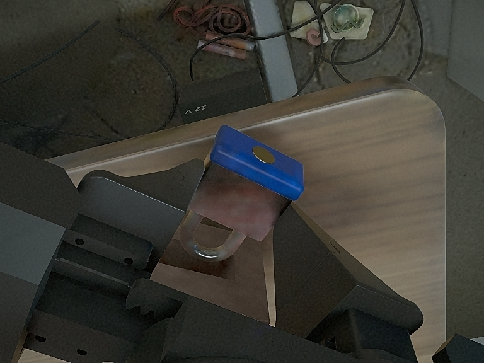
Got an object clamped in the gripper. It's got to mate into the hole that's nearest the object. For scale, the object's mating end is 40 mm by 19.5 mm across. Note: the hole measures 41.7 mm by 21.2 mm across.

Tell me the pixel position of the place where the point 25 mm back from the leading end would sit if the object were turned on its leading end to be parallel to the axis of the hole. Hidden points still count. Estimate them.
(211, 218)
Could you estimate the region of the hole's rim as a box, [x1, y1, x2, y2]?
[156, 236, 235, 281]
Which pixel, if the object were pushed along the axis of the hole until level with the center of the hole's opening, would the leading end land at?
(194, 263)
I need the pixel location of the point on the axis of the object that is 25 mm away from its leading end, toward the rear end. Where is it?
(217, 224)
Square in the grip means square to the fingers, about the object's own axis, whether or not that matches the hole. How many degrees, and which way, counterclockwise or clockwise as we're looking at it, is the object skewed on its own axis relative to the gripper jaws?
2 degrees clockwise
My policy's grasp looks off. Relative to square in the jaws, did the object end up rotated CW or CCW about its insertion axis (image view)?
CW
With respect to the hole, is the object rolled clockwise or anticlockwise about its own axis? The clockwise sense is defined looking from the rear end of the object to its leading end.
Clockwise
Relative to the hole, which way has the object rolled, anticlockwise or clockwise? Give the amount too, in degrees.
5° clockwise
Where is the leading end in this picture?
(197, 256)
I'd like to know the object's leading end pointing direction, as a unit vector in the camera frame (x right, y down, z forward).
[-0.46, 0.71, 0.54]
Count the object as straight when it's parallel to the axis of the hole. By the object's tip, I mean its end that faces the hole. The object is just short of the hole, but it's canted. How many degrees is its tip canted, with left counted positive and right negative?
+9°
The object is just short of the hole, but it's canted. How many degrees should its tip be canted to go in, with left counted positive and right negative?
-9°
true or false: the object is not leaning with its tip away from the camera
false
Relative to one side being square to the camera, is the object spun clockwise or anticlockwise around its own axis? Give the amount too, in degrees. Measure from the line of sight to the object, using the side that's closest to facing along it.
14° anticlockwise
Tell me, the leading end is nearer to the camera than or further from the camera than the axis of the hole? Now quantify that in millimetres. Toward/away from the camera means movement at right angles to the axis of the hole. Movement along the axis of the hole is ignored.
4.9 mm nearer
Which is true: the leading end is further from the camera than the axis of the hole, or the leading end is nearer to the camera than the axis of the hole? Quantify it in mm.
4.9 mm nearer
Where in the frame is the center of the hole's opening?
(197, 258)
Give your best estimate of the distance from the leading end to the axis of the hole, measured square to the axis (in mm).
5.0
